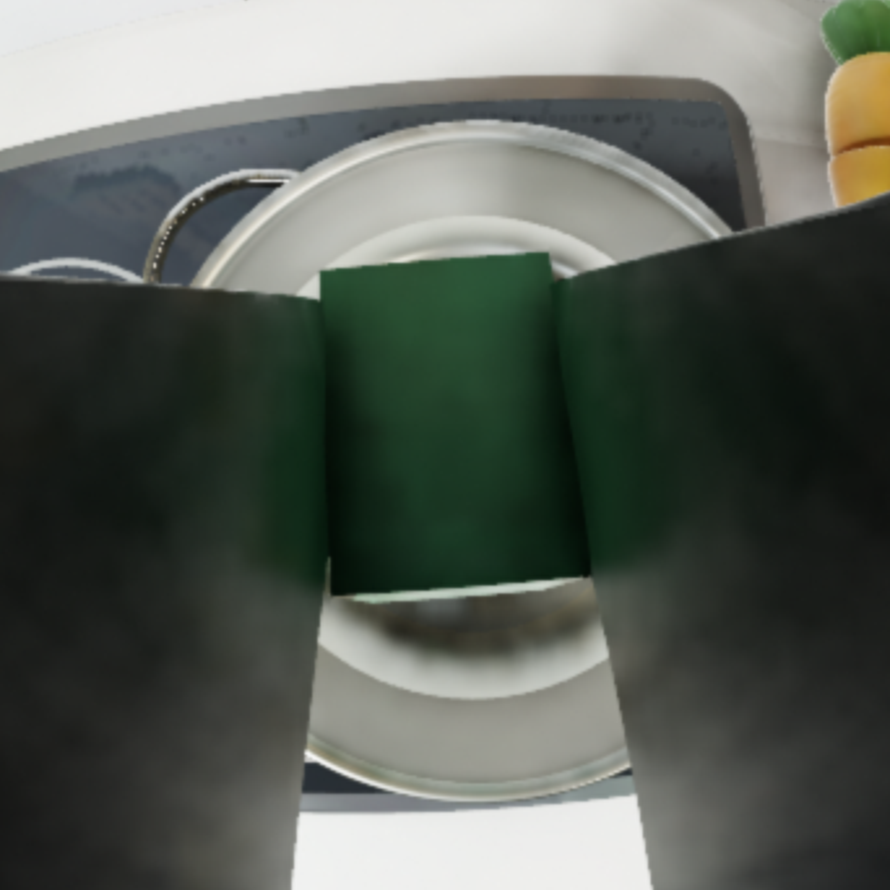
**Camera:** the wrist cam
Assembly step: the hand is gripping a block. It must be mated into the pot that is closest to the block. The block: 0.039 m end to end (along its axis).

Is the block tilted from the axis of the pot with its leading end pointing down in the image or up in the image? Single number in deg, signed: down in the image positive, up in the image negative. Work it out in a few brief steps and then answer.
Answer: Leading end at [448, 481]
30 mm back along its center line: [448, 433]
If it were straight, that would be at [453, 499]
The difference has a component of 66.1 px up in the image
At about 8.76 px/mm, that's 66.1 / 8.76 = 7.5 mm
Its back end leans asin(7.5 / 30) = 14° that way, so its leading end points down in the image
Final answer: 14
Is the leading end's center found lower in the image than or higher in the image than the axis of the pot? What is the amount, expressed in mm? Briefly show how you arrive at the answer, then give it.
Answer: Leading end at [448, 481], pot at [491, 470]
Gap along the axis ≈ 5.3 mm
Pushed straight in, it lands at [448, 479]
Its miss has a component of 8.7 px down in the image
Scale that way ≈ 6.12 px/mm
Offset = 8.7 / 6.12 = 1.4 mm
Final answer: 1.4 mm lower
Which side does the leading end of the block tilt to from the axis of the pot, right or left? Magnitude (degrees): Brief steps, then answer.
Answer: Leading end at [448, 481]
30 mm back along its center line: [448, 433]
If it were straight, that would be at [453, 499]
The difference has a component of 4.8 px left
At about 8.76 px/mm, that's 4.8 / 8.76 = 0.5 mm
Its back end leans asin(0.5 / 30) = 1° that way, so its leading end points right
Final answer: 1° right
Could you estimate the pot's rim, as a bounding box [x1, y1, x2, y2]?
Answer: [154, 134, 807, 789]
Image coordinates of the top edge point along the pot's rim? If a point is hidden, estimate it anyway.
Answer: [485, 133]
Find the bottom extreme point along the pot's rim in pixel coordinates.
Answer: [483, 791]
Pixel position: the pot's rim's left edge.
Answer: [153, 468]
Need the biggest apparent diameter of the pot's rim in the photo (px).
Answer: 658
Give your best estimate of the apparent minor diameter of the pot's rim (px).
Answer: 649
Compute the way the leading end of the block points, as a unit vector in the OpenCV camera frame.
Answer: [0.08, 0.26, 0.96]
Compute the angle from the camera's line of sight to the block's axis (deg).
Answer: 11
